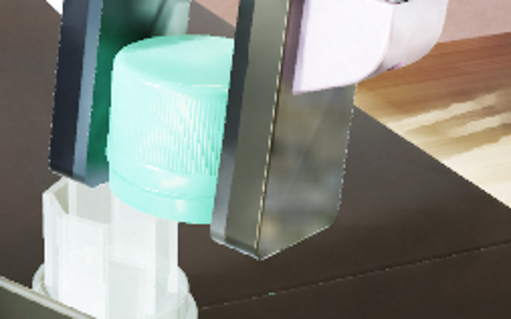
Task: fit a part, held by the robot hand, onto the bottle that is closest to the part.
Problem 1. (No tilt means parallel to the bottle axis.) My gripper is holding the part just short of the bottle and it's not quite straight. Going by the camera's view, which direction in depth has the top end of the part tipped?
Away from the camera
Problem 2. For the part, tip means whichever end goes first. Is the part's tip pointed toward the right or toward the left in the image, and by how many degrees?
Toward the left, 2°
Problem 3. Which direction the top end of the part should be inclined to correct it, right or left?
It should be inclined to the left.
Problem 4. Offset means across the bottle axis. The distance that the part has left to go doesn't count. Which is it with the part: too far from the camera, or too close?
Too close to the camera, 5 mm.
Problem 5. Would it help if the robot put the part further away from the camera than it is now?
Yes
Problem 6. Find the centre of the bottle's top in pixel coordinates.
(110, 196)
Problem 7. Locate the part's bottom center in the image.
(193, 187)
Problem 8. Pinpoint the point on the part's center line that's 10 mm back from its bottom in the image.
(197, 123)
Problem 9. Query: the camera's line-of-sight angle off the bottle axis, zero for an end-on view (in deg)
63
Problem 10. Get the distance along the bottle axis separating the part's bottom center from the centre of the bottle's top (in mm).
5
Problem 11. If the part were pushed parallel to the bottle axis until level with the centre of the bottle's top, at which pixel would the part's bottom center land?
(192, 215)
